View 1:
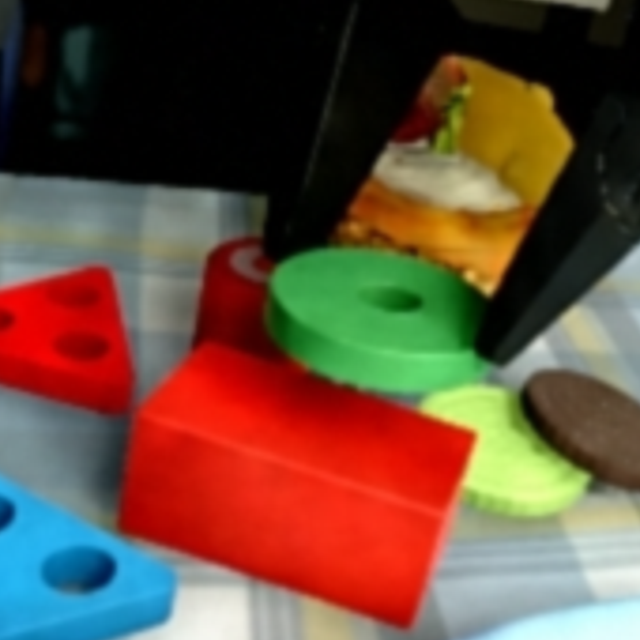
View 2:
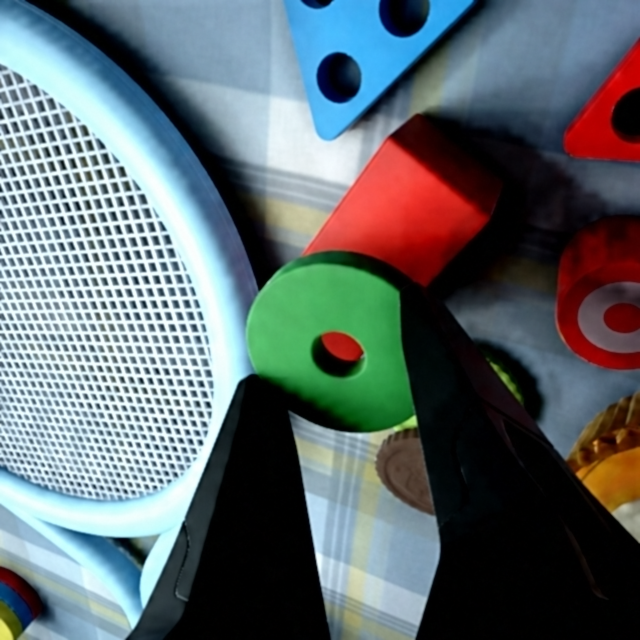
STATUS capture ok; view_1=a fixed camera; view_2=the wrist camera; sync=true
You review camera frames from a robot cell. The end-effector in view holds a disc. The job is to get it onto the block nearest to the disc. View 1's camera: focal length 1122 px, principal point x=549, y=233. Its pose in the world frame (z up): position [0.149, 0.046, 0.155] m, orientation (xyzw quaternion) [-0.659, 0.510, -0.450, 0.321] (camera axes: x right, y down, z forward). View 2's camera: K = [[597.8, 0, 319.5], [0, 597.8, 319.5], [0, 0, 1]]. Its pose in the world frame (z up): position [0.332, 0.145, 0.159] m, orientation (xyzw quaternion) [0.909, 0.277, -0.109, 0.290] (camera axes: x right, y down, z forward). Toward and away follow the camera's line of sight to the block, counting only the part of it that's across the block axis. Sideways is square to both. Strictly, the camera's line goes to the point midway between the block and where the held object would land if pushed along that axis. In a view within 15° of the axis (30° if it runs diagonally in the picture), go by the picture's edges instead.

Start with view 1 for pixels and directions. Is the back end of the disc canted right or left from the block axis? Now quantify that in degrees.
Left, 1 degree
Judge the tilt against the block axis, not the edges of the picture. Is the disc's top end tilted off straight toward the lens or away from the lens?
Away from the lens, 4 degrees.
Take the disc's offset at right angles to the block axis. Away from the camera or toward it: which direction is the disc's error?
Away from the camera.
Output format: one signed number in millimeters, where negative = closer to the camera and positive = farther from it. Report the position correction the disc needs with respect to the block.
-5
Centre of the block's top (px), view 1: x=316, y=419
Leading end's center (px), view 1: x=381, y=334
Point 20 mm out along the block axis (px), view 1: x=336, y=330
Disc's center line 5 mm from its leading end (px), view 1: x=386, y=310
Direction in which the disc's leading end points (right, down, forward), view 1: [-0.25, 0.91, 0.33]
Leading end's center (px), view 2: x=347, y=337
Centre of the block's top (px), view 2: x=365, y=267
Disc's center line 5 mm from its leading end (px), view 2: x=341, y=348
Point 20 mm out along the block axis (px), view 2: x=338, y=303
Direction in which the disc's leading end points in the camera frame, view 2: [0.29, -0.49, 0.82]
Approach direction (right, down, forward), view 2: [0.36, -0.47, 0.81]
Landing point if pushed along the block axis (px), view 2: x=370, y=302
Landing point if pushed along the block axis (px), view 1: x=361, y=413
